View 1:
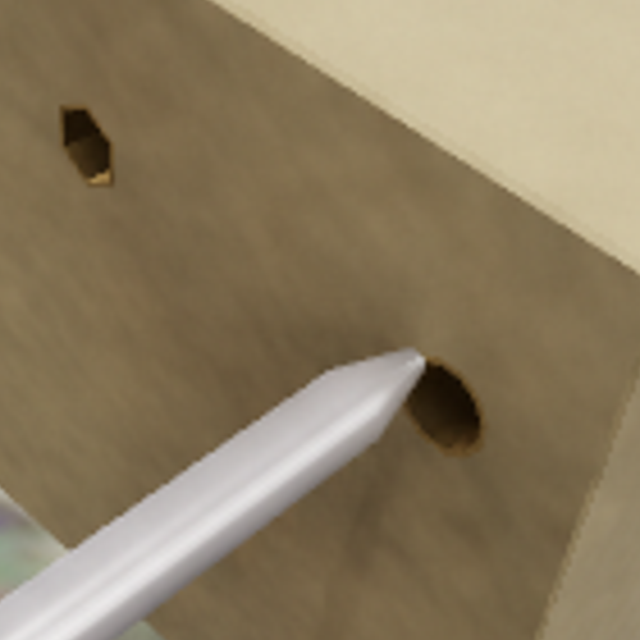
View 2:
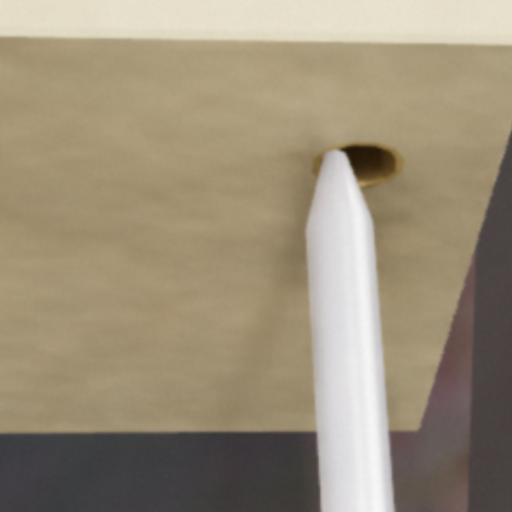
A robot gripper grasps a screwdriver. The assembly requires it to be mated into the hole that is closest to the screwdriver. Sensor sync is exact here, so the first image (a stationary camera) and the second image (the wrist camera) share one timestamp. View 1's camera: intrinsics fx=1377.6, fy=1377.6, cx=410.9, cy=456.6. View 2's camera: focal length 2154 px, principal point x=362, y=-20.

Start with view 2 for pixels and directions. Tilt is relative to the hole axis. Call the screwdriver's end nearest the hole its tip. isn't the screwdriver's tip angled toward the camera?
yes
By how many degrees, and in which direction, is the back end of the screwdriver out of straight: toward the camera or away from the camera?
4°, away from the camera
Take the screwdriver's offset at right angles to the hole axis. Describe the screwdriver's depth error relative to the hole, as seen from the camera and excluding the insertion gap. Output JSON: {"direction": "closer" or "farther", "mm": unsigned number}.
{"direction": "closer", "mm": 3.2}
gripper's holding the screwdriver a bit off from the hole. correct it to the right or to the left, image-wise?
to the right
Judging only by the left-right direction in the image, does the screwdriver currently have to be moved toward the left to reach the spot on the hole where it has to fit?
No
